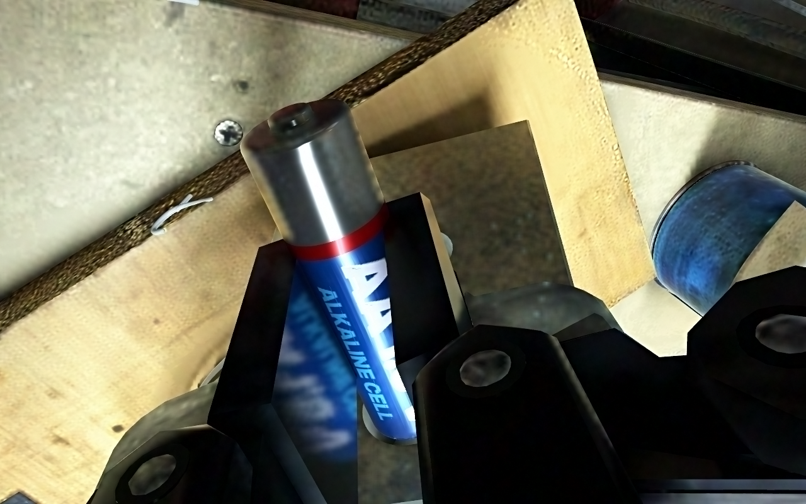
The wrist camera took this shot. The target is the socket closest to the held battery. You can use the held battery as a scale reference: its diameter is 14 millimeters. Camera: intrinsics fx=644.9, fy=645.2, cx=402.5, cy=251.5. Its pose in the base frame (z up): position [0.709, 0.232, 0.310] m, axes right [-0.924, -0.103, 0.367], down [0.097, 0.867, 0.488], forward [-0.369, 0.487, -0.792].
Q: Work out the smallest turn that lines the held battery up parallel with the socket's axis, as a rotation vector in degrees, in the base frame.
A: [-6, -3, 1]

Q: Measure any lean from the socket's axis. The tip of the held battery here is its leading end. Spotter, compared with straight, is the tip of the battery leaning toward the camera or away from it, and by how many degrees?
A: Toward the camera, 6°

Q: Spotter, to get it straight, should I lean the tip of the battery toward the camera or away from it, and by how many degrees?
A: Away from the camera, 6°

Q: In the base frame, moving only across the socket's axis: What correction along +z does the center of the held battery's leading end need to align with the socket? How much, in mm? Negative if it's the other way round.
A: -9

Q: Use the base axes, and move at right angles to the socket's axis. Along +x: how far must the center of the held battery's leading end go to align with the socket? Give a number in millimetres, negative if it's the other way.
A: 0

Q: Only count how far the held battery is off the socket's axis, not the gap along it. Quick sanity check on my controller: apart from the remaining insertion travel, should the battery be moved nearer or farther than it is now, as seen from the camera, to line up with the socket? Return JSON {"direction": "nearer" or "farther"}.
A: {"direction": "farther"}

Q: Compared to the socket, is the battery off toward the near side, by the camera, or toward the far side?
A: Toward the near side, 9 mm.

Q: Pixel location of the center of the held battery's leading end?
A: (415, 406)

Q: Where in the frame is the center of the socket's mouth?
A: (411, 400)

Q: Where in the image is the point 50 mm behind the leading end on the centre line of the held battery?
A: (289, 114)

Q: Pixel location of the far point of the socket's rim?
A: (395, 366)

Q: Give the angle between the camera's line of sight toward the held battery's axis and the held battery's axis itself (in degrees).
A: 47°

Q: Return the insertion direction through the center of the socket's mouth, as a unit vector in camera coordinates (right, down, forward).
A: [0.28, 0.75, 0.59]

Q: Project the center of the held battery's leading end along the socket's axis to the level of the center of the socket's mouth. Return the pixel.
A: (428, 437)
